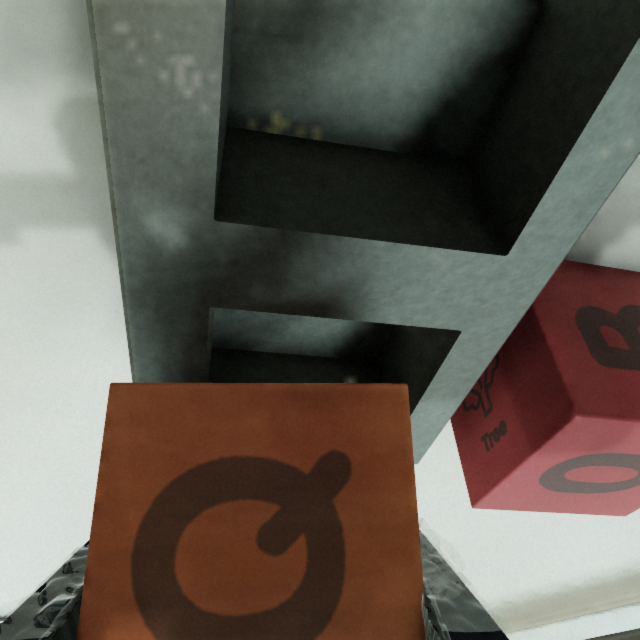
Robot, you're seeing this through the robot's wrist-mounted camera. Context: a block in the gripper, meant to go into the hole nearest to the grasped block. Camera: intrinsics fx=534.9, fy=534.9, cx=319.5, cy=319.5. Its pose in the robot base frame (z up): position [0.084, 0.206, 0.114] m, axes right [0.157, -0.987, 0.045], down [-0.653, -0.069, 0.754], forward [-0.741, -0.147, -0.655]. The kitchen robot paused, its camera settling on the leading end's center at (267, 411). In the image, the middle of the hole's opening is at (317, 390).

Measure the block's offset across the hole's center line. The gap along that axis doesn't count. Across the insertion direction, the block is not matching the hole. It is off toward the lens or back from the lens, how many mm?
Toward the lens, 8 mm.

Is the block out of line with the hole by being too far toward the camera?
Yes

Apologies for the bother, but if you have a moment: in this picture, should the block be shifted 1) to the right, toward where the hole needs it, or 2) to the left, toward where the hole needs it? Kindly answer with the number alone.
1

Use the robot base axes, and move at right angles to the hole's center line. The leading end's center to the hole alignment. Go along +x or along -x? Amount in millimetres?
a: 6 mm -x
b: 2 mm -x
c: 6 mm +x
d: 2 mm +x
a

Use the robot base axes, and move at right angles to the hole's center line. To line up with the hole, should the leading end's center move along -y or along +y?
-y

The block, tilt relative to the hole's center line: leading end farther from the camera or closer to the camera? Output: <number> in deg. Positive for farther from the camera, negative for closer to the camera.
-19.3

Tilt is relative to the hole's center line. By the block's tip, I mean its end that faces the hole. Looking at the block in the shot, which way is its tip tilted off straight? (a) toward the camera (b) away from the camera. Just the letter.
a

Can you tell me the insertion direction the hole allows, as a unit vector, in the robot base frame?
[0.00, 0.00, -1.00]

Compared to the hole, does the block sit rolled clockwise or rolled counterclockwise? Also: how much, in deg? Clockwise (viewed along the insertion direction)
counterclockwise, 9.0°

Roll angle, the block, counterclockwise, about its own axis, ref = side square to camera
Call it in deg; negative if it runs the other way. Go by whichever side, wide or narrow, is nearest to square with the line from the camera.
2.9

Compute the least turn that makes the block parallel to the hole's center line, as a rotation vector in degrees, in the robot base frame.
[-2, 19, 0]

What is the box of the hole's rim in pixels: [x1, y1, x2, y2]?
[201, 307, 462, 447]

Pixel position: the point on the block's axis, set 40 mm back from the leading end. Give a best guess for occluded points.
(263, 628)

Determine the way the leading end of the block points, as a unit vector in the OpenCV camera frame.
[-0.02, -0.93, 0.37]

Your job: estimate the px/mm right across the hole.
4.2

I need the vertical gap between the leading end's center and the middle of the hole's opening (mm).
10 mm

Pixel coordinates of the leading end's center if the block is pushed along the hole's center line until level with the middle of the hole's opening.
(268, 372)

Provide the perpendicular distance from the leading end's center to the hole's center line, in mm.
13 mm
